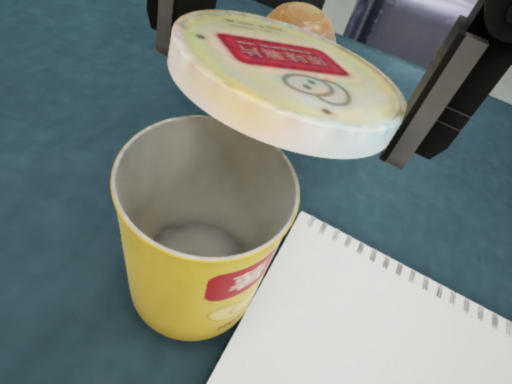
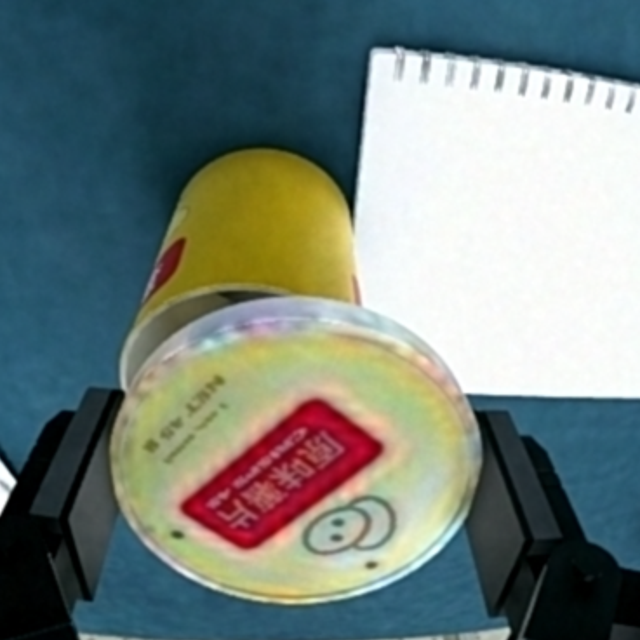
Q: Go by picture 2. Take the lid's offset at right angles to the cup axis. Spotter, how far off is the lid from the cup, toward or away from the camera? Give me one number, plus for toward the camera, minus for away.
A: +16.9 mm

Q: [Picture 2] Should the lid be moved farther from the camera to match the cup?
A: Yes

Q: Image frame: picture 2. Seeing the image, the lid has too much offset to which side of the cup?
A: The right

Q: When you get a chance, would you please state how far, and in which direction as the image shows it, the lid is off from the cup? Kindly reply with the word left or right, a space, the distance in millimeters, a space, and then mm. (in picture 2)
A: right 11.7 mm

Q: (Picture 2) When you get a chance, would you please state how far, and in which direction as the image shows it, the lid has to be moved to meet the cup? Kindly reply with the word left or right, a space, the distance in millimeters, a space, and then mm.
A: left 11.7 mm

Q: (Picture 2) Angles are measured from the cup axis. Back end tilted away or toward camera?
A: toward

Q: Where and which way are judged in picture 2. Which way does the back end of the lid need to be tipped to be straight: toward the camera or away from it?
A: The back end needs to be tipped away from the camera.

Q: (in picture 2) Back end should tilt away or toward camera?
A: away
